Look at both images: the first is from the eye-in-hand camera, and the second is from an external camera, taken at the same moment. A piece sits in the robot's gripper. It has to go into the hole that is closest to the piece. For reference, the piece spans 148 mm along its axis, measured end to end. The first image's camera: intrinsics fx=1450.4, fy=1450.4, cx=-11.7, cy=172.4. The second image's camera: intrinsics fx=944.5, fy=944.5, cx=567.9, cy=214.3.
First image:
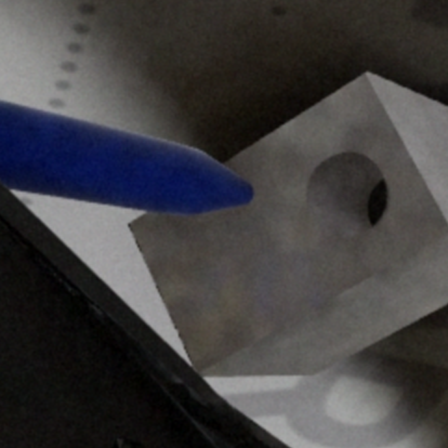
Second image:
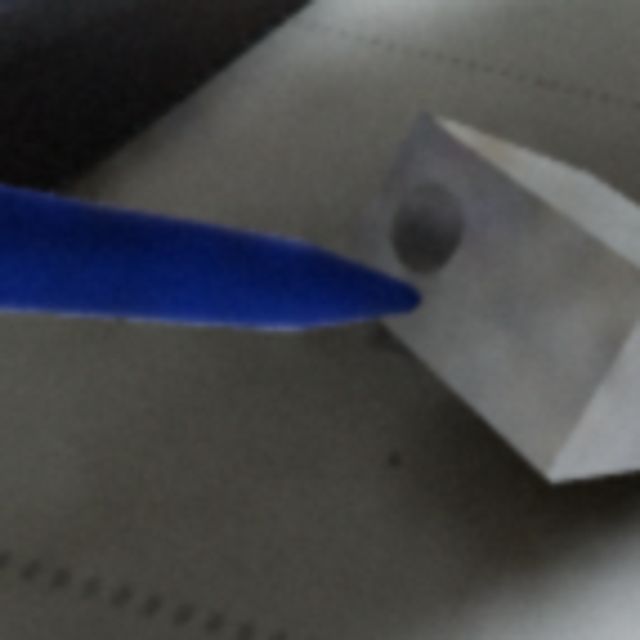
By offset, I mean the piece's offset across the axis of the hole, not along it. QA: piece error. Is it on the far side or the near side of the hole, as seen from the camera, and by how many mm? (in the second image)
Near side, 4.9 mm
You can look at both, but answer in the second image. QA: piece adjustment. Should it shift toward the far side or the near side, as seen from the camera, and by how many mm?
Far side, 4.9 mm
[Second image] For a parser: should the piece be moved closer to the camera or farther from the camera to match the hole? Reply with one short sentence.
It should be moved farther from the camera.
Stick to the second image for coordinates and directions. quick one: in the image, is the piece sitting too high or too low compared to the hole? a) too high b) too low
b
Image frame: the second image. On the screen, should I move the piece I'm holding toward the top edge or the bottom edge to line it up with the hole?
top
